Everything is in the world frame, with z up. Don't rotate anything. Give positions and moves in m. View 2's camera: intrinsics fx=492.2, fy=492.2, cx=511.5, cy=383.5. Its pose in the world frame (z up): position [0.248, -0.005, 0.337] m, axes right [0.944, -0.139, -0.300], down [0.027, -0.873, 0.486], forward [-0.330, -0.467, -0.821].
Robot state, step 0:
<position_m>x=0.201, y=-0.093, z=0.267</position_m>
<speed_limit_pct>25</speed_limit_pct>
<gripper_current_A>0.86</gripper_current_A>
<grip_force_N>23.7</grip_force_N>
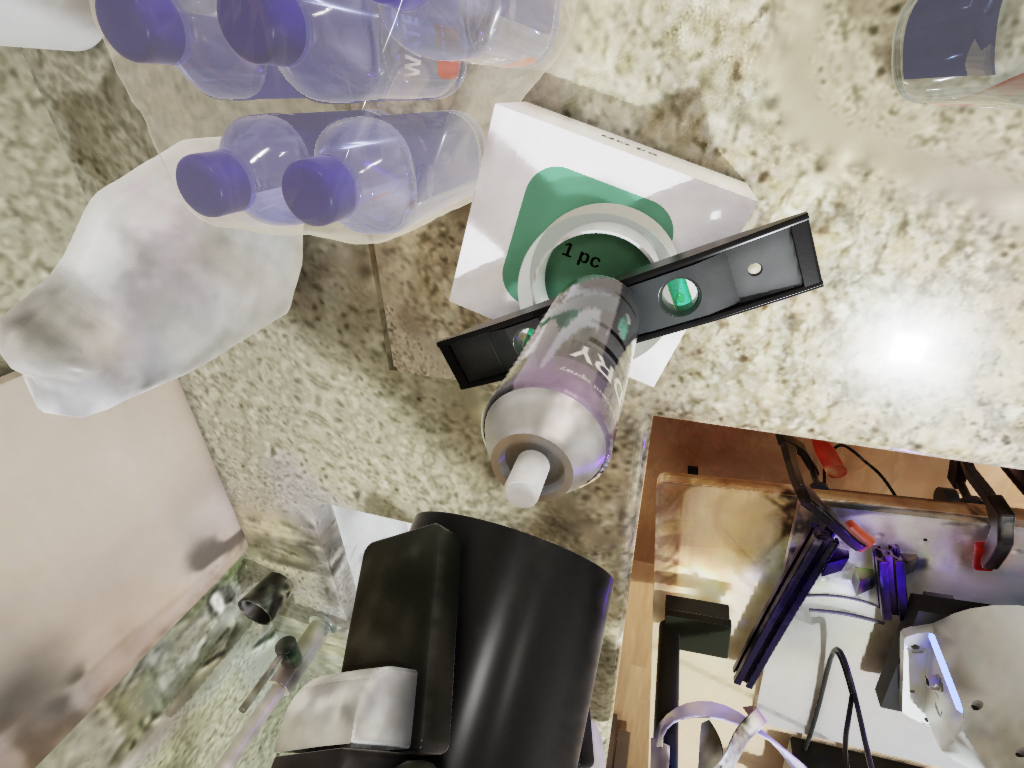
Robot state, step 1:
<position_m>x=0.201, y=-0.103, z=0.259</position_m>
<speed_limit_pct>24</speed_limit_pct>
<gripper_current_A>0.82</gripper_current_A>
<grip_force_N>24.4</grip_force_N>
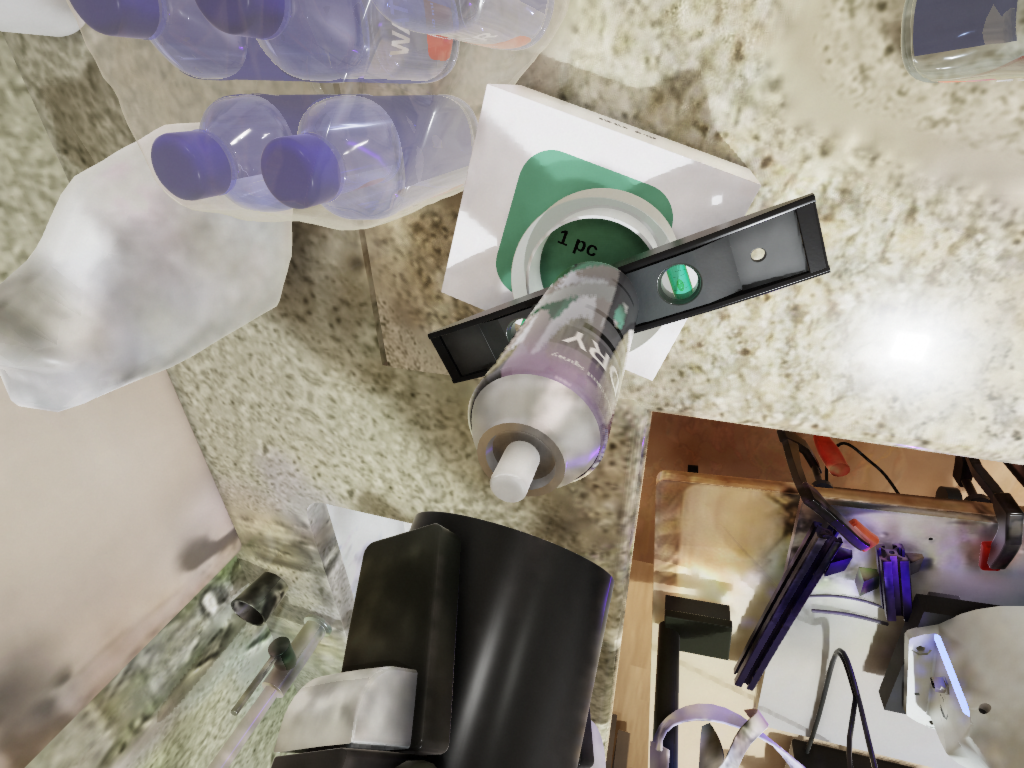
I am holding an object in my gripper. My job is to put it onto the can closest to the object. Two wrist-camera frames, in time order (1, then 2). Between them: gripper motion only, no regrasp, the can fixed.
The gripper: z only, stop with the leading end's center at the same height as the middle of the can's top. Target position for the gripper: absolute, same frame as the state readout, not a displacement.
x=0.201, y=-0.103, z=0.234

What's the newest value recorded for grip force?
24.4 N

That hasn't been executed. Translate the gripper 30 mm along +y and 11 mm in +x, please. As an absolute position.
x=0.212, y=-0.073, z=0.259
